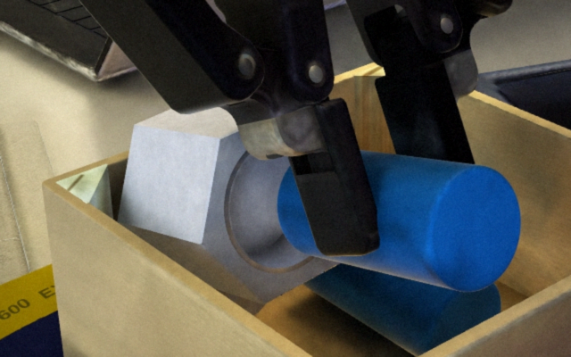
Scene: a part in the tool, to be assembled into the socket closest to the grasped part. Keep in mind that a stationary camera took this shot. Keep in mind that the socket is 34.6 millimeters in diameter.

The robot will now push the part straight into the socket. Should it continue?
Not yet. Move the part 0.3 cm down in the image and 1.1 cm toward the camera. Then guide it straight in.
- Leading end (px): (320, 200)
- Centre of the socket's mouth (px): (283, 202)
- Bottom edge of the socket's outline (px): (270, 267)
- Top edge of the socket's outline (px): (296, 138)
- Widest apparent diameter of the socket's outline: 132 px
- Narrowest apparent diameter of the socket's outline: 105 px
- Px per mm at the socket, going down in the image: 3.8
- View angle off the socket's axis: 36.7°
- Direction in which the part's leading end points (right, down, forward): [-0.58, -0.10, 0.81]
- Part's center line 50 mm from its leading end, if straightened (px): (448, 226)
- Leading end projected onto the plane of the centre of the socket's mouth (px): (317, 200)
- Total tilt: 0.6°
